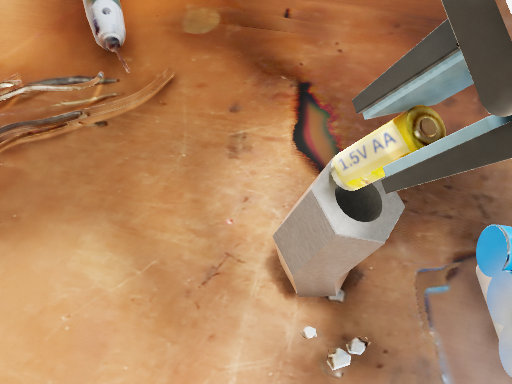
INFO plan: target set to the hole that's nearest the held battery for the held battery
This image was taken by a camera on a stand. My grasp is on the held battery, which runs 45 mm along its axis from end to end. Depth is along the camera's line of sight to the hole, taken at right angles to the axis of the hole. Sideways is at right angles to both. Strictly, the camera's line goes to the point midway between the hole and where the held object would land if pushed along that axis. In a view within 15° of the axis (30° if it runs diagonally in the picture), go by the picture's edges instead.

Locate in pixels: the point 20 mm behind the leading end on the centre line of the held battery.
(379, 153)
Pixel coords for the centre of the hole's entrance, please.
(359, 197)
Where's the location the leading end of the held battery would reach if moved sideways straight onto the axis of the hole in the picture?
(365, 192)
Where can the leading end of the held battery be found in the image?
(348, 171)
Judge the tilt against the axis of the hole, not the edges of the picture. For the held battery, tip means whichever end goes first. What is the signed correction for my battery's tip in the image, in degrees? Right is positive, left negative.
11°
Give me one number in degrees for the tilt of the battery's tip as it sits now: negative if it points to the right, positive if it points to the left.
+11°
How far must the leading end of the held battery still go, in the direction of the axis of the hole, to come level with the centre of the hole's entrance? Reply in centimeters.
0.44 cm
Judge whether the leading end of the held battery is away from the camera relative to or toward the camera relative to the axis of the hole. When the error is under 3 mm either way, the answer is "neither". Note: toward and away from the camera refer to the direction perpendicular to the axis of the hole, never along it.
neither
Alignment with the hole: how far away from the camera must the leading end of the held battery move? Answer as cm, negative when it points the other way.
-0.16
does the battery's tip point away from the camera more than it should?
yes
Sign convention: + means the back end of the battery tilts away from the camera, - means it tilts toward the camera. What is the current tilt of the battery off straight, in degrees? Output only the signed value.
-6
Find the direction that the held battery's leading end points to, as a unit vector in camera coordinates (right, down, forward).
[-0.36, 0.25, 0.90]
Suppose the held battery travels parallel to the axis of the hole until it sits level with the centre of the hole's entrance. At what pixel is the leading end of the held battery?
(342, 177)
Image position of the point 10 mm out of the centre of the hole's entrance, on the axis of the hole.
(372, 184)
